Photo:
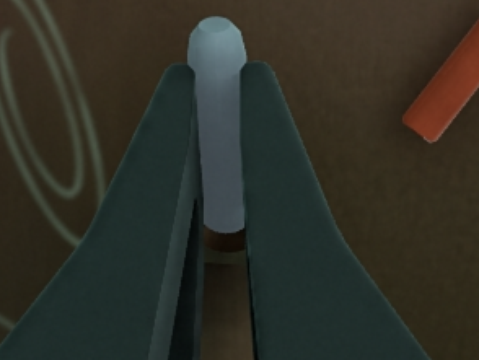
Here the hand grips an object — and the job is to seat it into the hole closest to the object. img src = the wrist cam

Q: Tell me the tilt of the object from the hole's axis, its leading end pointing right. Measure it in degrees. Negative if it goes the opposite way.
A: 0.0

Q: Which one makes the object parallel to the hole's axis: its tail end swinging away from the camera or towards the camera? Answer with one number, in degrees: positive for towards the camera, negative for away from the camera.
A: -6.1

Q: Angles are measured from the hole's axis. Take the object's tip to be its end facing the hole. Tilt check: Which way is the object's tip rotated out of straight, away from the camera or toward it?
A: The tip is rotated 6.1° away from the camera.
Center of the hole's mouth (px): x=229, y=234
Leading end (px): x=227, y=218
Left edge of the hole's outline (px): x=200, y=236
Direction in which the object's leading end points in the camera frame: [0.08, 0.85, 0.53]
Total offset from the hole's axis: 0.3 mm
